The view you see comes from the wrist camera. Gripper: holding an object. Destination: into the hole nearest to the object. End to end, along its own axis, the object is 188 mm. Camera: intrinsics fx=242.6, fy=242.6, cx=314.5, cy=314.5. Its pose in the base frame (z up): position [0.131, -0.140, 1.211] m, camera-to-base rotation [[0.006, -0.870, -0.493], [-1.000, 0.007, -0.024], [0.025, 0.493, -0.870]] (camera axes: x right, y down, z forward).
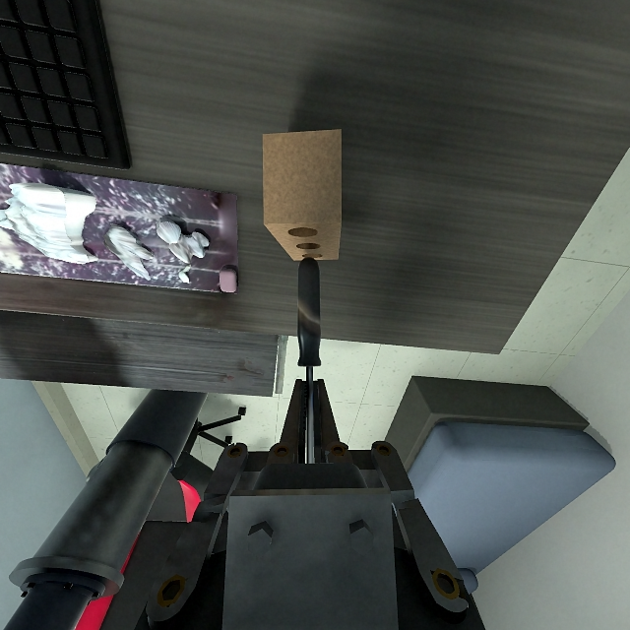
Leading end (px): (308, 258)
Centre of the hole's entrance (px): (308, 246)
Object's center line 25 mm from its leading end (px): (308, 286)
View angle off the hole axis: 76 deg
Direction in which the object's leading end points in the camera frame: [-0.01, -0.97, 0.24]
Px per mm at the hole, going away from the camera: 0.3
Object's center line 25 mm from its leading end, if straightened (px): (308, 288)
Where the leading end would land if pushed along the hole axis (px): (308, 248)
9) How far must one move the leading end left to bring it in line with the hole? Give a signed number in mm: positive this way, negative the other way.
0.1
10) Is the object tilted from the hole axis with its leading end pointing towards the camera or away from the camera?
Away
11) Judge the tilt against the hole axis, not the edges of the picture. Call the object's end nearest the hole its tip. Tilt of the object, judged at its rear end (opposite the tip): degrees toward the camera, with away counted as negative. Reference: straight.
15°
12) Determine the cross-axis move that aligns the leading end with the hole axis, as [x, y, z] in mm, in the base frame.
[2.9, 0.1, 5.4]
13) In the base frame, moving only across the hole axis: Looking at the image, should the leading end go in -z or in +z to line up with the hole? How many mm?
Hard to tell from this view: probably between 5.0 mm -z and 10.0 mm +z. A closer look or another angle would help.
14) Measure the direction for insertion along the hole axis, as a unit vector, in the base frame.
[0.88, 0.00, -0.47]
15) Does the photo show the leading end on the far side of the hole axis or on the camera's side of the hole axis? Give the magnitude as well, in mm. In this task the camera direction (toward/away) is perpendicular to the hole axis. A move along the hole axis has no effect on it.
Unclear from this view: probably between 1.0 mm to the far side and 14.0 mm to the far side. I'd look again from closer, or from another side.
